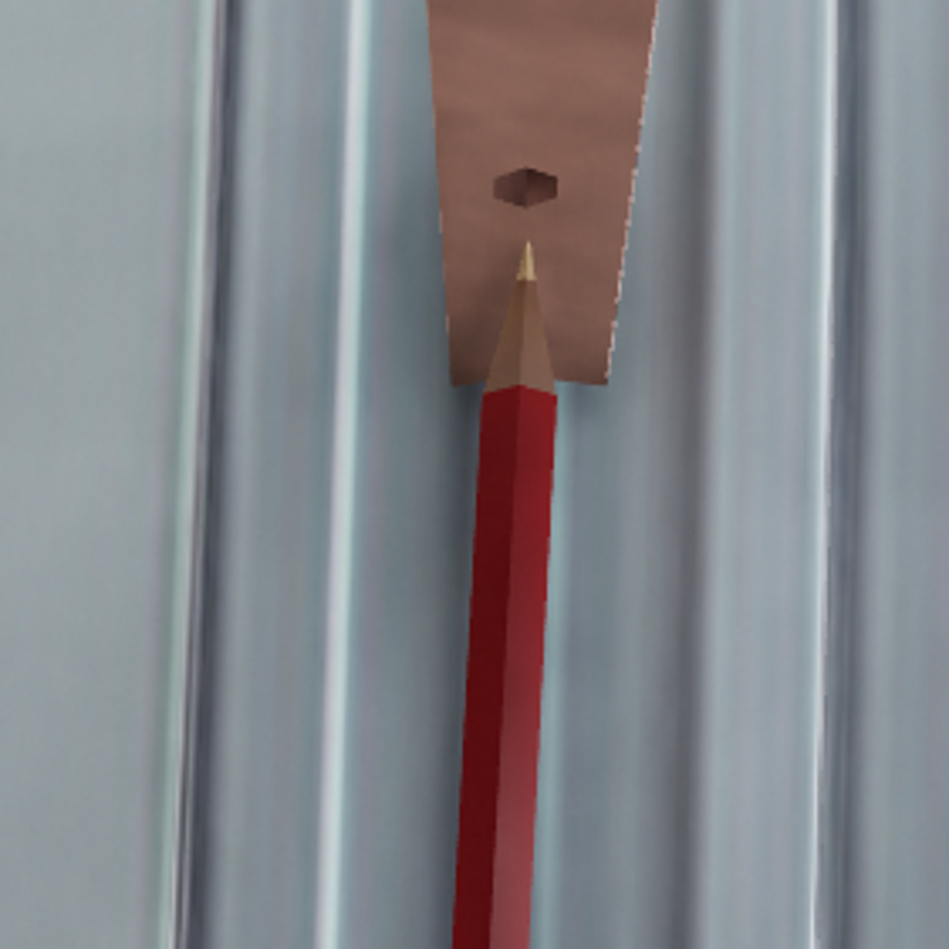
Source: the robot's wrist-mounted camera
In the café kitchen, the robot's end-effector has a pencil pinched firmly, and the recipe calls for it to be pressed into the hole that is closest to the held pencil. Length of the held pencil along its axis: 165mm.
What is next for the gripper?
Shift the pencil 7.4 mm toward the viewer. Then push it straight in.

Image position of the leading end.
(527, 243)

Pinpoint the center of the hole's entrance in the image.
(525, 187)

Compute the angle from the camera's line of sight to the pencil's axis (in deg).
60°

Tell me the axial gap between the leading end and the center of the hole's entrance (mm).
1.2 mm

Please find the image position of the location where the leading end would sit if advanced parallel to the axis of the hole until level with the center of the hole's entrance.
(528, 231)

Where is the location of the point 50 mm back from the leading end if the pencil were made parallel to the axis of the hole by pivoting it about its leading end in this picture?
(511, 754)
